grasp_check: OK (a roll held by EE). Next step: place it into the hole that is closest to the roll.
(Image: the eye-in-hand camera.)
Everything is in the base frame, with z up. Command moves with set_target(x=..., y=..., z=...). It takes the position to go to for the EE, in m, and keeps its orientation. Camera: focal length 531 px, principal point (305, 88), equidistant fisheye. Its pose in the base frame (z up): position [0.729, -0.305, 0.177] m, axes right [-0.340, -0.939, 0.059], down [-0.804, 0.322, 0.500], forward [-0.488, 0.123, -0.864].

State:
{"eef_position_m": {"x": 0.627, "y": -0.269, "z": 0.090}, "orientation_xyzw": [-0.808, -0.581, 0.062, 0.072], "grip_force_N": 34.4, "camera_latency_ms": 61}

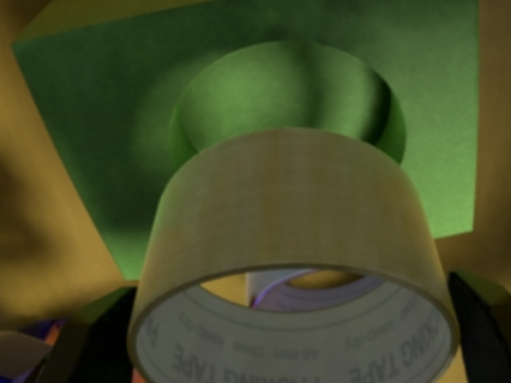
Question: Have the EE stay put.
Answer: set_target(x=0.627, y=-0.269, z=0.090)
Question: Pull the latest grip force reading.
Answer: 34.4 N
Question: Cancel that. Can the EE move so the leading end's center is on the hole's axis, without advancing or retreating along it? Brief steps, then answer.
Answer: Now at {"x": 0.627, "y": -0.269, "z": 0.090}
Move by {"x": 0.007, "y": -0.003, "z": 0.000}
x: 0.627 + 0.007 = 0.634
y: -0.269 - 0.003 = -0.272
z: 0.090 + 0.000 = 0.090
Final answer: set_target(x=0.634, y=-0.272, z=0.090)
